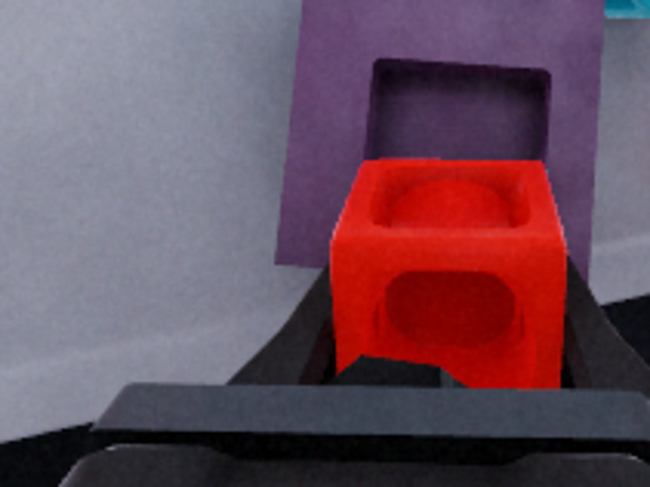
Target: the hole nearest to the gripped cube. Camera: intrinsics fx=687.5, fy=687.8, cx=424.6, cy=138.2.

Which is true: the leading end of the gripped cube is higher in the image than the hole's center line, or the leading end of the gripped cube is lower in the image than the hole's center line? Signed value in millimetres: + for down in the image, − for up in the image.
23
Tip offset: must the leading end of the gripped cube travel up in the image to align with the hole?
yes
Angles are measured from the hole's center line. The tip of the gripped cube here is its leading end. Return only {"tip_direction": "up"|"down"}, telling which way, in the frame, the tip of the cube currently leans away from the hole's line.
{"tip_direction": "up"}
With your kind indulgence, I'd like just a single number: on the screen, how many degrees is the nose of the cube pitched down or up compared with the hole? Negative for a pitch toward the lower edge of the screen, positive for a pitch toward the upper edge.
+26°
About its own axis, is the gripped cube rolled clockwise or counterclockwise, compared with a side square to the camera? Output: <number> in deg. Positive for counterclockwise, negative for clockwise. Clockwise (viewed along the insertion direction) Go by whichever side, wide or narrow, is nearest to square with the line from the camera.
3
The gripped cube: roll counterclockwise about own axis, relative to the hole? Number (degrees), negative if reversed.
4
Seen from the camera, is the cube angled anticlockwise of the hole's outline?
Yes
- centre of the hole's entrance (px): (454, 152)
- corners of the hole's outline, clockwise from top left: (373, 56), (552, 69), (540, 252), (356, 235)
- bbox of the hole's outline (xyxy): [356, 56, 552, 252]
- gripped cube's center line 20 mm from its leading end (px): (450, 280)
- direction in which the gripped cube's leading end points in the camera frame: [0.06, -0.33, 0.94]
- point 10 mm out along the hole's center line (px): (454, 148)
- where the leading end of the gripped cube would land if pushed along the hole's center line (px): (452, 238)
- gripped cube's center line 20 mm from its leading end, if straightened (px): (451, 242)
